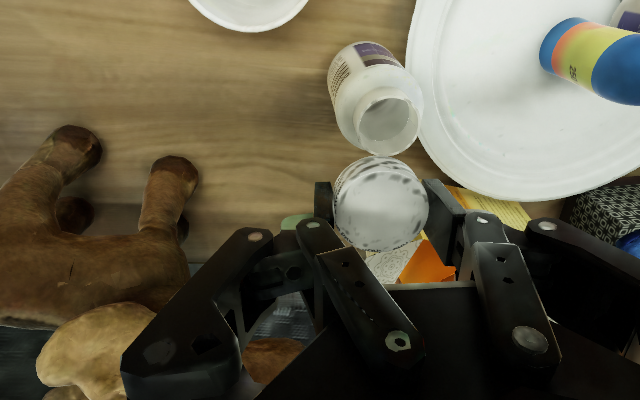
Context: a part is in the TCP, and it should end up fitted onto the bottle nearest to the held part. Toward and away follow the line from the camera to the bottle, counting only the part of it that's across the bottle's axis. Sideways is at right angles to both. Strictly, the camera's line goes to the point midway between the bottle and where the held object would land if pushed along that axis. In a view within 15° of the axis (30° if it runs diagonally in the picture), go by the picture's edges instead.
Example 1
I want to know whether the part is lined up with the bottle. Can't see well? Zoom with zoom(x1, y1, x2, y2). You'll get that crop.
zoom(280, 50, 530, 300)
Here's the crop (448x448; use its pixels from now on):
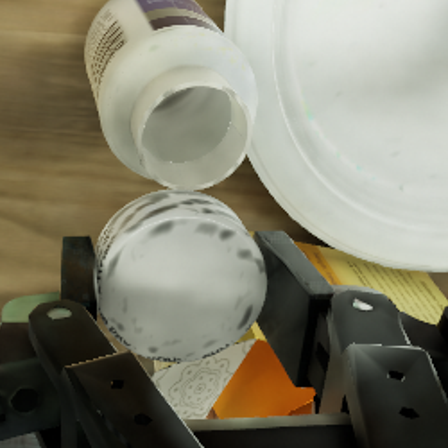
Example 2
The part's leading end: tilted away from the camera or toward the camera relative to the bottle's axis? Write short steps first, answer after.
Leading end at [170, 260]
10 mm back along its center line: [177, 278]
If it were straight, that would be at [178, 283]
The difference has a component of 5.1 px toward the camera
At about 3.42 px/mm, that's 5.1 / 3.42 = 1.5 mm
Its rear end leans asin(1.5 / 10) = 9° that way, so its leading end points away from the camera
Final answer: away
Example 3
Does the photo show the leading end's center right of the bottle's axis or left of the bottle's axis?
left
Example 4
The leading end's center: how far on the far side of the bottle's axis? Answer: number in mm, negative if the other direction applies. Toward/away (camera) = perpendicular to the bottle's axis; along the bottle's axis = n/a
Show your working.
Leading end at [170, 260], bottle at [194, 138]
Gap along the axis ≈ 27.2 mm
Pushed straight on, it lands at [153, 208]
Its miss has a component of 46.6 px away from the camera
Scale that way ≈ 3.22 px/mm
Offset = 46.6 / 3.22 = 14.5 mm
Final answer: 14.5
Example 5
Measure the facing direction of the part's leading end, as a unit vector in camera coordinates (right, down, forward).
[-0.02, -0.43, 0.90]
